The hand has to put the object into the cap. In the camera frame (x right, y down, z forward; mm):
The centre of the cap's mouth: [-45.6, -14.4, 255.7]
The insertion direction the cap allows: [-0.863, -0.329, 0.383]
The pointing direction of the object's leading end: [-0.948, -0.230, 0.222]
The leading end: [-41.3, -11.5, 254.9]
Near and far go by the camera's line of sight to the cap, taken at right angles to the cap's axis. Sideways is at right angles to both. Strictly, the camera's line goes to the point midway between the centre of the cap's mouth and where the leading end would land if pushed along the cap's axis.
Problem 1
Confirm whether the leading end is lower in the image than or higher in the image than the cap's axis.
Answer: lower
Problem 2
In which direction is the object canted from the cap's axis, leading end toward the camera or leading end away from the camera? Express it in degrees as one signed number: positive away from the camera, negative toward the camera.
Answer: -10
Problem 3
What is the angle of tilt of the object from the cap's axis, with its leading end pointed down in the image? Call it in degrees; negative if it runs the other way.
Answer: +7
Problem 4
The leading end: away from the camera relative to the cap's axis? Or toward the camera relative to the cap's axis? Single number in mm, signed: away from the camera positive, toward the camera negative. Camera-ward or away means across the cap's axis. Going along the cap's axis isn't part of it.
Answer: +1.2
